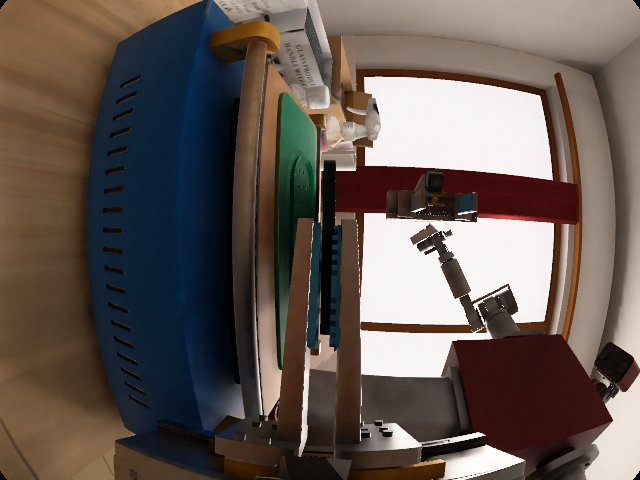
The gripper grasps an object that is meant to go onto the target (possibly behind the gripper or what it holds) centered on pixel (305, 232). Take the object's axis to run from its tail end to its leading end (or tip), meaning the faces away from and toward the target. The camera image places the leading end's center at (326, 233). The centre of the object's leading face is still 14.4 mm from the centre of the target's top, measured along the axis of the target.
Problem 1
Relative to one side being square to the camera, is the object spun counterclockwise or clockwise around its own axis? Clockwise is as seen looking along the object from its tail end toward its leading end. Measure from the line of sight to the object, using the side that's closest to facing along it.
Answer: counterclockwise

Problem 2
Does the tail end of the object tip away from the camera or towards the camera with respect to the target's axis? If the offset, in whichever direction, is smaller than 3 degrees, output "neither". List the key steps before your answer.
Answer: If it were straight, the object would be seen about 80° from end-on
It's seen about 89° from end-on
Its tail end leans 89 - 80 = 9° away from the camera, so its leading end points towards the camera
Final answer: away
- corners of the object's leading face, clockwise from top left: (323, 156), (329, 187), (328, 262), (319, 340)
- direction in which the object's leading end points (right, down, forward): [-1.00, -0.03, 0.05]
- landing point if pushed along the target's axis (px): (306, 232)
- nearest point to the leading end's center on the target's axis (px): (325, 233)
